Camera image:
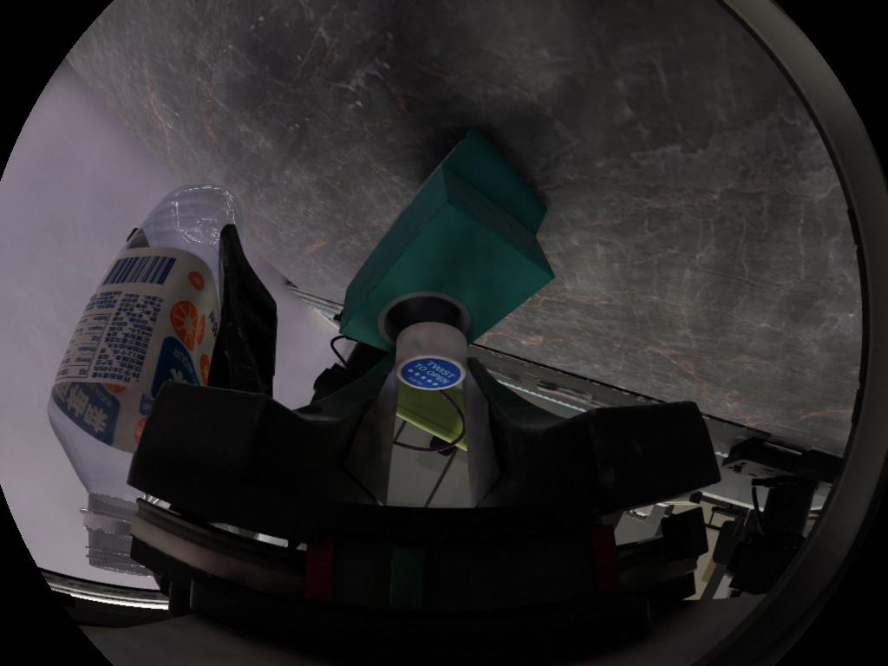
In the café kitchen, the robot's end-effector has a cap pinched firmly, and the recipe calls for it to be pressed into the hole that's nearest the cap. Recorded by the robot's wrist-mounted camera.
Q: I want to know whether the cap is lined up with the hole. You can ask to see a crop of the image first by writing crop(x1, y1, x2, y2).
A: crop(340, 250, 500, 410)
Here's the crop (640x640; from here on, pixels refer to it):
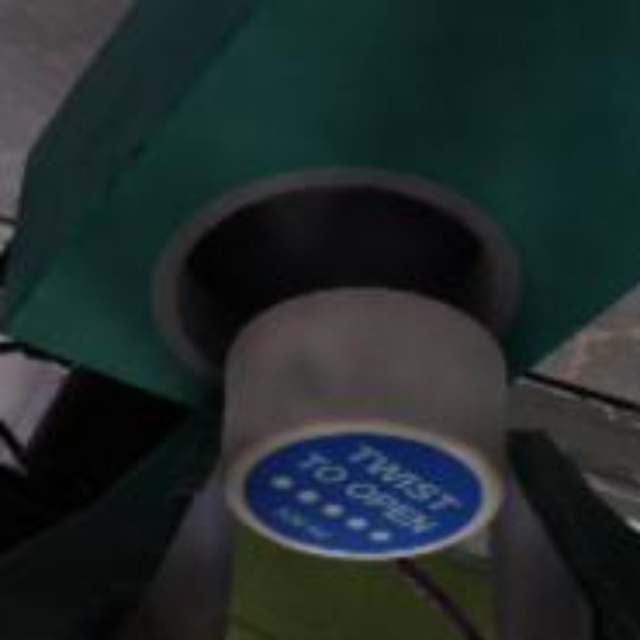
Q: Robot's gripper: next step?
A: Swing the cap's tail end 4° to the right and 2° nearer to the camera, pivoting on its leading end. Shift the cap 2.8 mm to the left and 10.9 mm nearer to the camera. Then push it straight in.
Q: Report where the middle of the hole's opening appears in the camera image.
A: (336, 301)
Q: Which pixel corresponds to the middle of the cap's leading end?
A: (366, 374)
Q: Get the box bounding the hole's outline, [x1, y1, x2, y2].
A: [174, 185, 496, 397]
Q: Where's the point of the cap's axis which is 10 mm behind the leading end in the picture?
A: (363, 451)
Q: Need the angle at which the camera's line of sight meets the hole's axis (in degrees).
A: 49°
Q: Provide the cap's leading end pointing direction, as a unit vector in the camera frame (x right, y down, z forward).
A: [0.00, -0.80, 0.60]
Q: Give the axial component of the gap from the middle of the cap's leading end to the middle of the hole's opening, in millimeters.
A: 1.5 mm
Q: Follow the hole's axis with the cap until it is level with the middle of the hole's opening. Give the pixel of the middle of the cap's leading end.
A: (365, 364)
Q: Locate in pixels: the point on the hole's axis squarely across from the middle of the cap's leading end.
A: (336, 312)
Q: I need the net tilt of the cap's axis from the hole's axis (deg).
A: 5°
